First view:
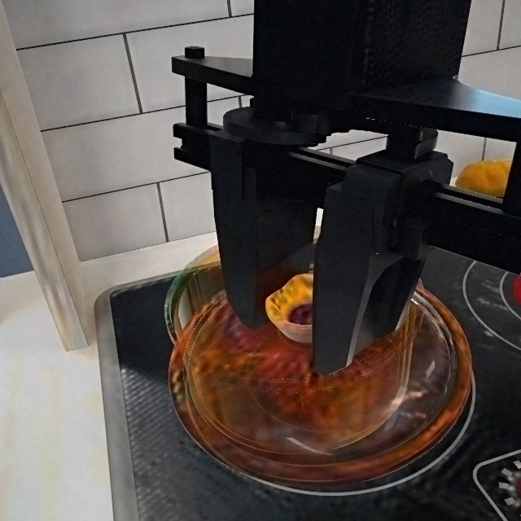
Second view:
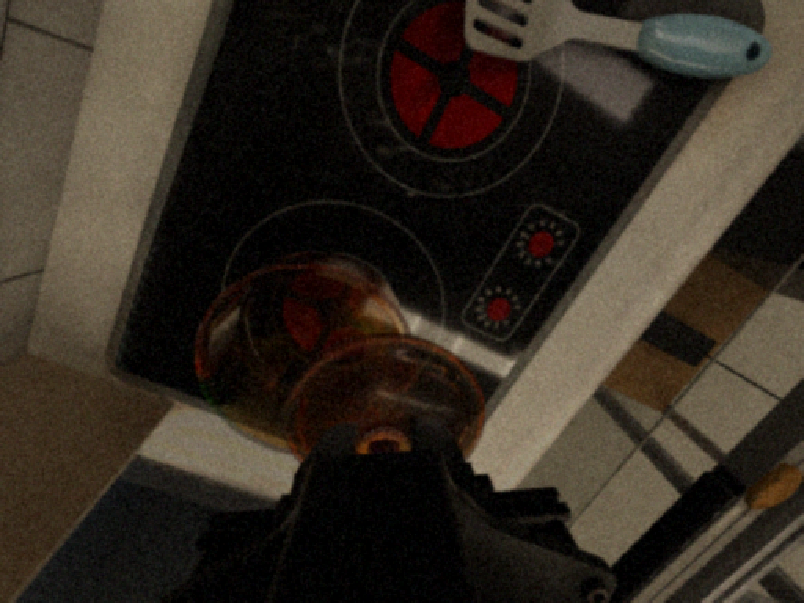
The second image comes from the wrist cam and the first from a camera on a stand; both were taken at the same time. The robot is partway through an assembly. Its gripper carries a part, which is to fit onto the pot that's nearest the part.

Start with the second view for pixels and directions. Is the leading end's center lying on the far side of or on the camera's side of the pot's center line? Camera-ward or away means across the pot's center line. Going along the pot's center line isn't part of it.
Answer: Far side
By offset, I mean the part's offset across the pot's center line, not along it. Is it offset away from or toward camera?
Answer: Away
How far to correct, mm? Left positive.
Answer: 33.7 mm
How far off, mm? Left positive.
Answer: -33.7 mm
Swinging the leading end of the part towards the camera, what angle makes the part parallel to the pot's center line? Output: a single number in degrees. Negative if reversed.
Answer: -3
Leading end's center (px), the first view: (315, 354)
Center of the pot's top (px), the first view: (292, 293)
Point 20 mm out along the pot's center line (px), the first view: (288, 243)
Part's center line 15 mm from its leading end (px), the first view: (311, 315)
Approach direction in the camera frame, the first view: [0.09, 0.83, 0.54]
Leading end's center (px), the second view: (384, 420)
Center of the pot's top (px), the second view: (309, 368)
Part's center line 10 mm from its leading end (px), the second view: (385, 438)
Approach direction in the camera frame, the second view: [-0.05, -0.35, 0.94]
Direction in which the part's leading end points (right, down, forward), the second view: [-0.06, -0.40, 0.91]
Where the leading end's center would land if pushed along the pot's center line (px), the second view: (384, 412)
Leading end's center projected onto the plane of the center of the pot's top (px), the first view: (316, 368)
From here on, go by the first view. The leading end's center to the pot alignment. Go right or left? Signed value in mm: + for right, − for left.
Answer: -5.9
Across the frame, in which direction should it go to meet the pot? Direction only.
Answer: left
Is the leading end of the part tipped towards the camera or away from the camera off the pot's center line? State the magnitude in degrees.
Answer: 3 degrees away
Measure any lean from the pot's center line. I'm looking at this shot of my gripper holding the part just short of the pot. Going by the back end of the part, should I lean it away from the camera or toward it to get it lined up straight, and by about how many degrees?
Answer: Away from the camera, 3°
